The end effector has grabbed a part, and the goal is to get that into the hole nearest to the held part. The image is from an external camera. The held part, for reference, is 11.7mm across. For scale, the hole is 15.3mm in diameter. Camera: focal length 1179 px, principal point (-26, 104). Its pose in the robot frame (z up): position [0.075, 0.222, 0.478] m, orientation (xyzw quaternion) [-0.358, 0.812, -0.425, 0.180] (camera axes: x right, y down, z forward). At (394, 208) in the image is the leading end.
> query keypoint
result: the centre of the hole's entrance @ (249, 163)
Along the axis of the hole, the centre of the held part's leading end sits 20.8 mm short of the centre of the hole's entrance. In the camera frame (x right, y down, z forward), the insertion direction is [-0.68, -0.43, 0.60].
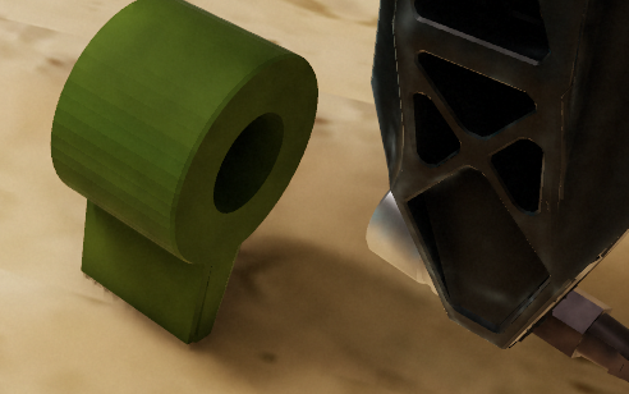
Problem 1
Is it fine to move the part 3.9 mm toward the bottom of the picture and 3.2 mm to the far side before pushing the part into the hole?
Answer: No. Swing the part's rear end 4 deg toward the top of the picture and 2 deg to the far side, pivoting on its leading end. Then make that move, and push it straight in.
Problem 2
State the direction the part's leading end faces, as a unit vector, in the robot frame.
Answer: [1.00, -0.08, 0.03]
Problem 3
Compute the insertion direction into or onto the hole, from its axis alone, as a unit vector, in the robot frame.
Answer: [1.00, 0.00, 0.00]
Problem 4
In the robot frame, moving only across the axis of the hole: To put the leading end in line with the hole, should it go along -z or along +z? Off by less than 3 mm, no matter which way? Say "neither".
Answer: -z
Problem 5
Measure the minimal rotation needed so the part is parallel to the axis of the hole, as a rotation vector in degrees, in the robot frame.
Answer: [0, 2, 4]
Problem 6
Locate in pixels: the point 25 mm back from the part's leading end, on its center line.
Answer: (587, 330)
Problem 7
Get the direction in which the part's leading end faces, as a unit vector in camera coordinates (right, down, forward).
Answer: [-0.62, -0.48, 0.62]
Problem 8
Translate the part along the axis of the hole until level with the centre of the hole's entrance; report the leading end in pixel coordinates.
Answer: (255, 133)
